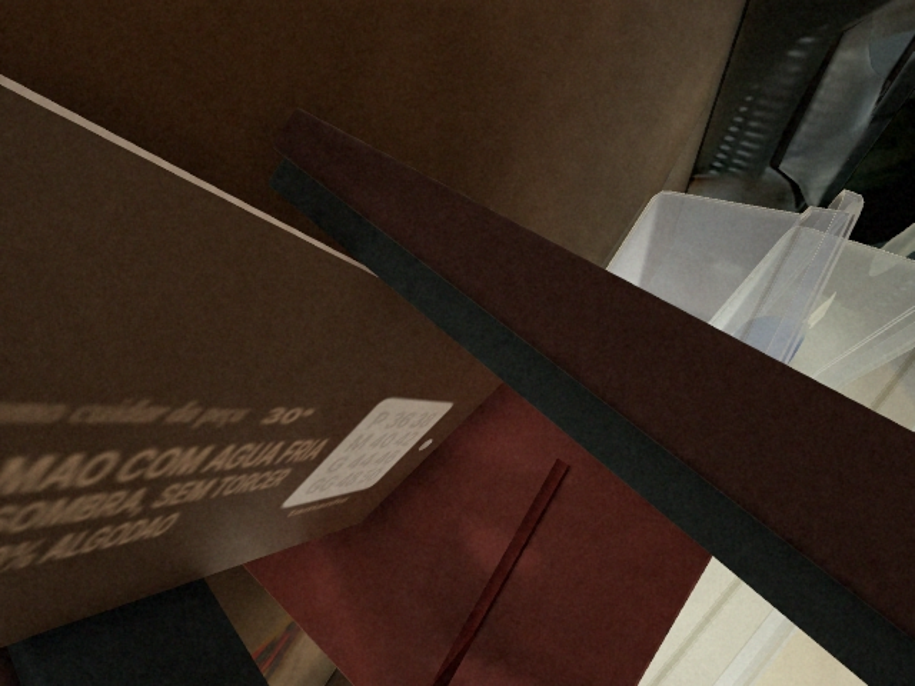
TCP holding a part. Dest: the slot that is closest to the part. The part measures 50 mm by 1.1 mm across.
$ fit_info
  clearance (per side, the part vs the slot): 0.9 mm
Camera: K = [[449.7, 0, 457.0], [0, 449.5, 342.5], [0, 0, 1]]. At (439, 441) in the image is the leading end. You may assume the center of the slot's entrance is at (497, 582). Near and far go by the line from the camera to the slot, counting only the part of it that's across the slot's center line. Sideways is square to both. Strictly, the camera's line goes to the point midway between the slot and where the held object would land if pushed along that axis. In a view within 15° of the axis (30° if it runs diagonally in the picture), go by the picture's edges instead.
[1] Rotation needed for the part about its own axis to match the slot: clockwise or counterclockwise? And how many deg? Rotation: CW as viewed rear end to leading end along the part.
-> 17° counterclockwise
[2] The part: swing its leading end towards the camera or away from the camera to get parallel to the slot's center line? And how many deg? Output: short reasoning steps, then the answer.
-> If it were straight, the part would be seen about 25° from end-on
It's seen about 26° from end-on
Its rear end leans 26 - 25 = 1° away from the camera, so its leading end points towards the camera
Answer: 1° away
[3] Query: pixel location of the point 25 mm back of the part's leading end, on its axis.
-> (365, 448)
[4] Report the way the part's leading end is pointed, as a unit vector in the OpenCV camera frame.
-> [0.40, 0.15, 0.90]
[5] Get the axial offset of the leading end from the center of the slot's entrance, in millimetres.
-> 3.2
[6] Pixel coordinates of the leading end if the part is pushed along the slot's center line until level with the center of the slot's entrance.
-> (445, 440)
